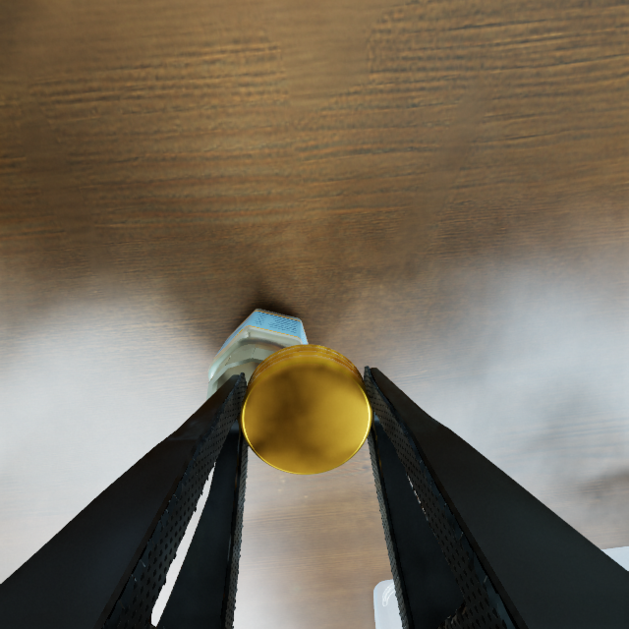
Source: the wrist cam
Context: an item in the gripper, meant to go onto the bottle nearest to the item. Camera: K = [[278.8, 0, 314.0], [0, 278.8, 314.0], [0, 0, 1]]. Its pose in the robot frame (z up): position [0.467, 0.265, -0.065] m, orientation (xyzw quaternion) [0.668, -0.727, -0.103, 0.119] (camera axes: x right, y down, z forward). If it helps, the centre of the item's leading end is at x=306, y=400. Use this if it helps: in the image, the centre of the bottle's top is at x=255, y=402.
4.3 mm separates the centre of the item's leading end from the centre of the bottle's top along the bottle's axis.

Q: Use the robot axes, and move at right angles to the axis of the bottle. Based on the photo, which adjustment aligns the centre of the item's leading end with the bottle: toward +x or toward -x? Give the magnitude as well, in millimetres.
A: -x, 2 mm

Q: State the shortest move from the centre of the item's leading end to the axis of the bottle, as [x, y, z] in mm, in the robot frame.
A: [-2.0, 18.3, 0.0]

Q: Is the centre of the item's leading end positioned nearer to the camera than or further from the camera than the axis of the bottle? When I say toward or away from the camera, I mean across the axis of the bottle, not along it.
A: nearer

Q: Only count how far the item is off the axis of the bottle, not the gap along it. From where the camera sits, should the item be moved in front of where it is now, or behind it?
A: behind

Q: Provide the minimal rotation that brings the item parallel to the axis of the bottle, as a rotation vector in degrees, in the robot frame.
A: [0, -4, 0]

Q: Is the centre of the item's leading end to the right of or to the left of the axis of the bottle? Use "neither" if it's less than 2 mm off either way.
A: right

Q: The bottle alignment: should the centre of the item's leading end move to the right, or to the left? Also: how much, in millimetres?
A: left, 17 mm

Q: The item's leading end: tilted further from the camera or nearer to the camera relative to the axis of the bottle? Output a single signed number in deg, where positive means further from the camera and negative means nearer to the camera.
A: +4

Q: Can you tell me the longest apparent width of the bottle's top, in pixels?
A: 99 px

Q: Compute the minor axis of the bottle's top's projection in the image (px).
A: 83 px

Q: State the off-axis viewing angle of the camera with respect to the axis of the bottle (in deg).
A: 37 degrees

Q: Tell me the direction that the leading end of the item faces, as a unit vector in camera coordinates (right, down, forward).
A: [-0.04, -0.23, 0.97]

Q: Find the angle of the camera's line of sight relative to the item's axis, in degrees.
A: 31 degrees

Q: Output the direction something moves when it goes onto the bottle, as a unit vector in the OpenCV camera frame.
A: [-0.03, -0.31, 0.95]

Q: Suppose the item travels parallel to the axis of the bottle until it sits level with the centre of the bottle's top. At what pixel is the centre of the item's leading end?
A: x=306, y=393

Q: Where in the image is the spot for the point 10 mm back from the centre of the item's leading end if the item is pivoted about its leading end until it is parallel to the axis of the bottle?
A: x=306, y=420
